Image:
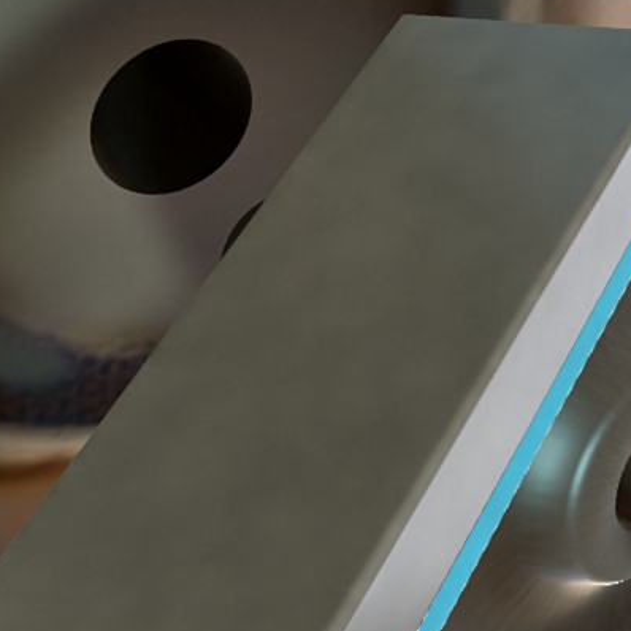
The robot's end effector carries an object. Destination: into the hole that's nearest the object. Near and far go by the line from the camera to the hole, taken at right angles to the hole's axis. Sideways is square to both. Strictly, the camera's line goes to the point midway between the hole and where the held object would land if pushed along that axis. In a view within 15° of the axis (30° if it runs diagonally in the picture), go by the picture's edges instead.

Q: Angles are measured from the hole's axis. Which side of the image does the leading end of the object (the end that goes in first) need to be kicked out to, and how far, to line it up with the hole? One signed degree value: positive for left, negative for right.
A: -15°
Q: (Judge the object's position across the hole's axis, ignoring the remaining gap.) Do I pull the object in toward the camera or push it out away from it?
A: Pull it in toward the camera, 3.0 mm.
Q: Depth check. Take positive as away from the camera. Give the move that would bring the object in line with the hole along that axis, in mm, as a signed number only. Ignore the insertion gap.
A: -3.0
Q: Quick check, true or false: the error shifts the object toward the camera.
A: False
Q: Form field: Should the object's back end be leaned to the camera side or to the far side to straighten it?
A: The back end should be leaned 3° to the far side.
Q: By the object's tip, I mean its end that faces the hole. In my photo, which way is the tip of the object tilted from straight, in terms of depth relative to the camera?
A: Away from the camera
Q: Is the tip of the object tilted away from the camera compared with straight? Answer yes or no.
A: yes
